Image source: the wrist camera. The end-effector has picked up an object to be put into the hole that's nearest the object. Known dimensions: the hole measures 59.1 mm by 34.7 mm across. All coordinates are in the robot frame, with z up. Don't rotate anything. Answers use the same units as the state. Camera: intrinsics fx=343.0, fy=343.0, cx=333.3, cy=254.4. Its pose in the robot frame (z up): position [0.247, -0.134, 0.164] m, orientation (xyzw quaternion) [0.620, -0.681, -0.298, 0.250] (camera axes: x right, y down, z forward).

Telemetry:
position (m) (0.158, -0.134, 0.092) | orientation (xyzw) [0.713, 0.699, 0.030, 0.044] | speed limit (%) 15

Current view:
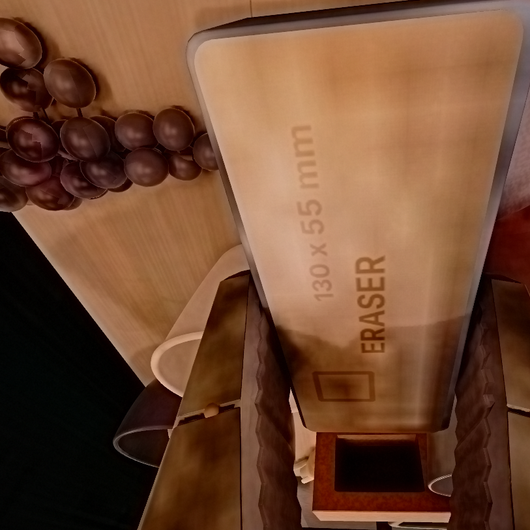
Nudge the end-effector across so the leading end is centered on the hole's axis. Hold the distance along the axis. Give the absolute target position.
(0.158, -0.134, 0.086)
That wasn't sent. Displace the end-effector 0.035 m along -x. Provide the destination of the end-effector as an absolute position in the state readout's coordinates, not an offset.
(0.123, -0.134, 0.092)
